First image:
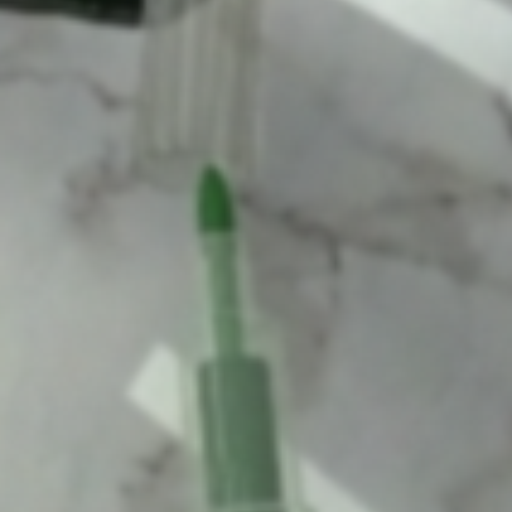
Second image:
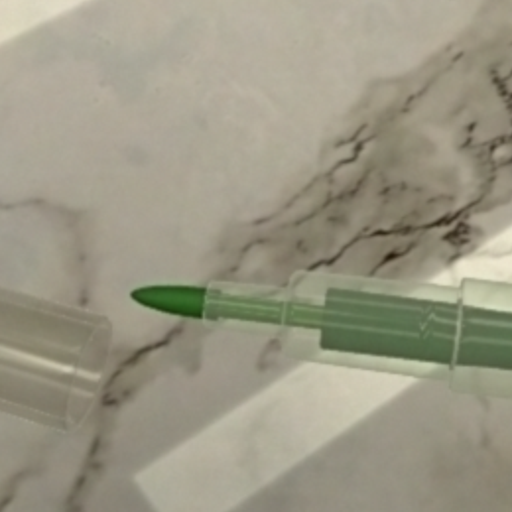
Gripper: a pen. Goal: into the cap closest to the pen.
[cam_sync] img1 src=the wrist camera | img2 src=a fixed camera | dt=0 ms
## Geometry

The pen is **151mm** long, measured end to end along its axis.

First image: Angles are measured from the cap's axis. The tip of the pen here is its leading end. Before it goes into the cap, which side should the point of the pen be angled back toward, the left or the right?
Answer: It should be angled back toward the right.
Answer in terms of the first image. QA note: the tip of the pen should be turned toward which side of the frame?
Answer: Right
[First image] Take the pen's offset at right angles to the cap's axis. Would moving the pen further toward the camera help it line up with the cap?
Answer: No
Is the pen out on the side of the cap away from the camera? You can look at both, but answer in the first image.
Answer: No
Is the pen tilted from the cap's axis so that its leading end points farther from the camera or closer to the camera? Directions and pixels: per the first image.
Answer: farther
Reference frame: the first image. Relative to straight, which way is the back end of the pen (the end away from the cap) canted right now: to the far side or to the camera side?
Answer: Camera side
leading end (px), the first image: (210, 163)
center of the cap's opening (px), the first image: (191, 173)
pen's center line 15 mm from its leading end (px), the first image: (230, 352)
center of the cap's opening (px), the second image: (89, 374)
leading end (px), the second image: (129, 294)
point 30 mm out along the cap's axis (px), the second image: (427, 473)
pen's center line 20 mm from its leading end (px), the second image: (372, 324)
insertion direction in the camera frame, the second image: [-0.96, -0.28, -0.02]
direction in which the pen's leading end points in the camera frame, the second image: [-0.99, -0.12, -0.08]
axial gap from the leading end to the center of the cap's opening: 2 mm
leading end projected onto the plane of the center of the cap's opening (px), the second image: (101, 286)
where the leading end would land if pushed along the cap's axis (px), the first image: (212, 134)
